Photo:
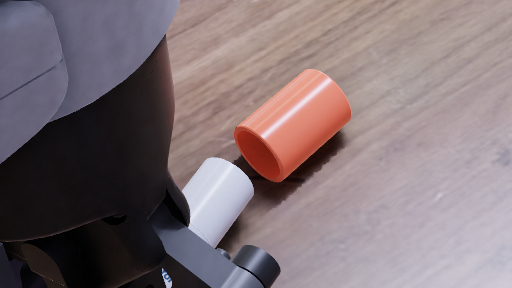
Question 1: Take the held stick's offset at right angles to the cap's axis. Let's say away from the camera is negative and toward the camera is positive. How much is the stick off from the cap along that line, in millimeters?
+2.9 mm
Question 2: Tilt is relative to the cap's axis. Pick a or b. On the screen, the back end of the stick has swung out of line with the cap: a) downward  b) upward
a
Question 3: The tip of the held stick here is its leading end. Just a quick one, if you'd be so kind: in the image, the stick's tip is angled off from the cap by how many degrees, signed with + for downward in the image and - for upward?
-11°
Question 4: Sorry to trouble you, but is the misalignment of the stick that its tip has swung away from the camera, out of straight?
Yes
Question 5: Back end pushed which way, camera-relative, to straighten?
Away from the camera.
